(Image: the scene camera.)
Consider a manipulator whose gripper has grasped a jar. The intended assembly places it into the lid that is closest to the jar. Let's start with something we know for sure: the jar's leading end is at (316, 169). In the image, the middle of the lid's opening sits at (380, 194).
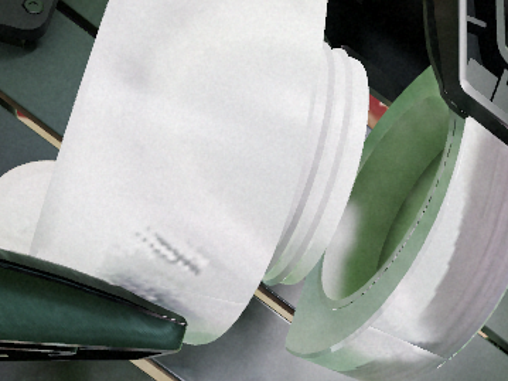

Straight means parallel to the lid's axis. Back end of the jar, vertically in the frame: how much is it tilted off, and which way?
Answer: 11°, down

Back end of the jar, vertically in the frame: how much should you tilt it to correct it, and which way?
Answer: 11°, up

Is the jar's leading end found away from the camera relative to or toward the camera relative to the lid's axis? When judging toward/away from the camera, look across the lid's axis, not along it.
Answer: toward

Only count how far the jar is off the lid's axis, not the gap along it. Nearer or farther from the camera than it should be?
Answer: nearer

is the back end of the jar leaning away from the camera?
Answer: no

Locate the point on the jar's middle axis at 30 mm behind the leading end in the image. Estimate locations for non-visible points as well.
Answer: (106, 106)

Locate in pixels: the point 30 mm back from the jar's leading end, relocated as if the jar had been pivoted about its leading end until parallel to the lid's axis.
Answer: (125, 66)

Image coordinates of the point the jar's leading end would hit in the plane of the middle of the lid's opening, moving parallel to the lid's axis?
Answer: (384, 206)

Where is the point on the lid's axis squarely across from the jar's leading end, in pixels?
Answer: (314, 158)
